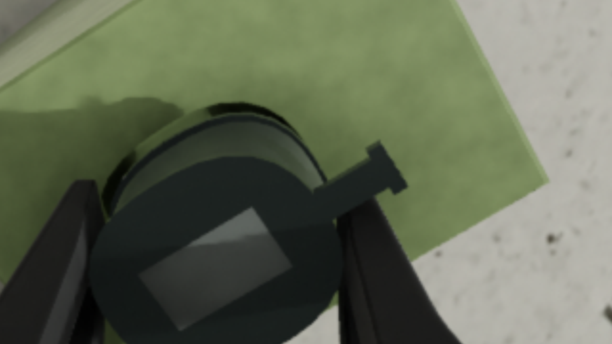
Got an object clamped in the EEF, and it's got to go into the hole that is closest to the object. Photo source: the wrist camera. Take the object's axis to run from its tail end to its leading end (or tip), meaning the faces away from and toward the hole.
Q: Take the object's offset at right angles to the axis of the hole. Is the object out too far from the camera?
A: No
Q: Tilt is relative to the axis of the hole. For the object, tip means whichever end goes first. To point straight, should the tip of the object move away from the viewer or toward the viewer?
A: toward
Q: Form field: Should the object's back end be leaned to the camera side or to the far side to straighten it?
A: The back end should be leaned 3° to the far side.
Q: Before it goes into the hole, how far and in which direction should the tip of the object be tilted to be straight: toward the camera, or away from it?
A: 3° toward the camera
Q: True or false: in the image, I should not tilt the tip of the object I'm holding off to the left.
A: False
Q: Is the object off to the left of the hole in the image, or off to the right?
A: It's off to the right.
